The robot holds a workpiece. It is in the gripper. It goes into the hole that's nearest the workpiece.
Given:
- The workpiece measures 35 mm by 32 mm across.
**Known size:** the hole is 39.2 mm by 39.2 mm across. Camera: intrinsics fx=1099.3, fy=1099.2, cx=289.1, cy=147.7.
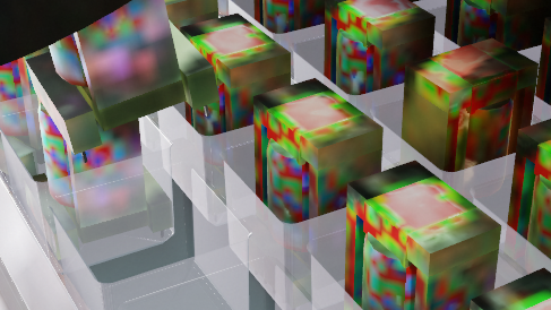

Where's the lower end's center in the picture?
(129, 113)
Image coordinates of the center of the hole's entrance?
(148, 217)
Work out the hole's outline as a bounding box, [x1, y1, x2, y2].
[45, 158, 256, 286]
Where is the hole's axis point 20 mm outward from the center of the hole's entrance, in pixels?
(142, 149)
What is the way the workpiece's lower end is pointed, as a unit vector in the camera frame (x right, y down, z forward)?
[0.13, 0.81, 0.57]
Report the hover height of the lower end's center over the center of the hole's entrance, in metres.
0.0303 m
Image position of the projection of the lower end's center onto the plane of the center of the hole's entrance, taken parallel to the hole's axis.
(139, 218)
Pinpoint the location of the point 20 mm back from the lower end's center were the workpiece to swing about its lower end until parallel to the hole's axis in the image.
(122, 37)
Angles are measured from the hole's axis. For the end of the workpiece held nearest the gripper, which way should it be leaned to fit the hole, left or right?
right
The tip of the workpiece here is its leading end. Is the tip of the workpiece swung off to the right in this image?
Yes.
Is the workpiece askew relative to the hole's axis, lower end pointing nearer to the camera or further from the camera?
Further
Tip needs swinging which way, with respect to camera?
Toward the camera.
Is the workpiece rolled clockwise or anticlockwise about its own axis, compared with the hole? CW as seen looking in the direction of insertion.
Clockwise
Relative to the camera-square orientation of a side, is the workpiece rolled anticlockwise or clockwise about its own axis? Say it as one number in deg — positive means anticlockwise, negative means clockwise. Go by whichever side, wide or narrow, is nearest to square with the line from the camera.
12
